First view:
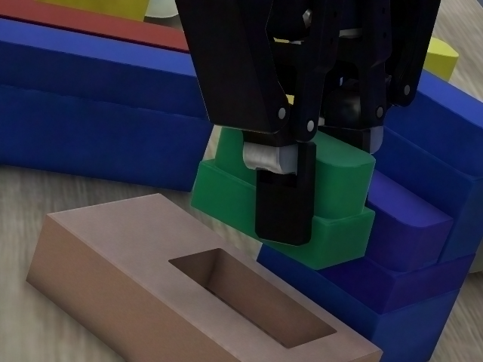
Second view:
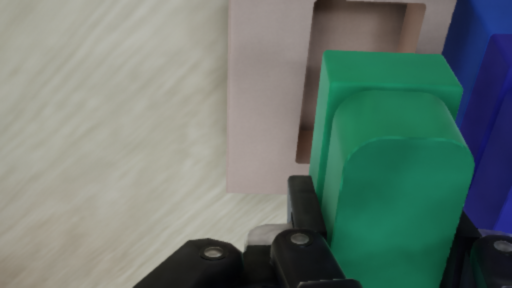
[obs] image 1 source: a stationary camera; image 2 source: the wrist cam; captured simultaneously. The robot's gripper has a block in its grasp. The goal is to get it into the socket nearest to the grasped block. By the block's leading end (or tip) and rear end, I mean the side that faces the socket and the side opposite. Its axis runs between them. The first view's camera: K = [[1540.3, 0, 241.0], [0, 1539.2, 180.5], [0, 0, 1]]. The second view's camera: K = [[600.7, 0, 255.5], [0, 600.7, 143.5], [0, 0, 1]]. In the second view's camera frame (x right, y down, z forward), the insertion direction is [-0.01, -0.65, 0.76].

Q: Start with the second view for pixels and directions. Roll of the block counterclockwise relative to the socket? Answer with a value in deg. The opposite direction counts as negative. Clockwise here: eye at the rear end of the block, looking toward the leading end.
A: 0
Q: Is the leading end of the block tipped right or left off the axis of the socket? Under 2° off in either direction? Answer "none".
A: none
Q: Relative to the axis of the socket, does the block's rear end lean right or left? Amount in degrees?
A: right, 1°
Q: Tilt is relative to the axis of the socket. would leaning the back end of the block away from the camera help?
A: yes
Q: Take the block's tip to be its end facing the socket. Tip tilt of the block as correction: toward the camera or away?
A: As correction, the tip should be tilted 7° toward the camera.
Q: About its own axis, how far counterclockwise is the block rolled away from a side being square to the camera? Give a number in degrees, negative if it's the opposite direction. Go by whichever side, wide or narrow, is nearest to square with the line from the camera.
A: -20
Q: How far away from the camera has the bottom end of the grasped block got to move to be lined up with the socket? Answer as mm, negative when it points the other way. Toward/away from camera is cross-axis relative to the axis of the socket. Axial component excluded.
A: 0.2
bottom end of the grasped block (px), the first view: (276, 230)
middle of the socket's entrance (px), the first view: (252, 296)
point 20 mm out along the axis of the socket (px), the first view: (268, 252)
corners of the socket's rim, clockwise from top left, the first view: (166, 260), (220, 247), (338, 331), (287, 349)
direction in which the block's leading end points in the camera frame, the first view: [-0.21, 0.92, 0.33]
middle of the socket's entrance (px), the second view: (354, 91)
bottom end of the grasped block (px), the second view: (366, 152)
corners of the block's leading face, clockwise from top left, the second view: (322, 49), (444, 54), (401, 236), (301, 232)
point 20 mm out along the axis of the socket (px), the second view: (363, 131)
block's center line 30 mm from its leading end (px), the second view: (384, 221)
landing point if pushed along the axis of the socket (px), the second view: (352, 91)
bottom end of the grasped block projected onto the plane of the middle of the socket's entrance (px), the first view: (251, 296)
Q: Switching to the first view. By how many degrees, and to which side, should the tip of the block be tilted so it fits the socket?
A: 7° to the left
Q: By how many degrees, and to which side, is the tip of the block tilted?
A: 7° to the right
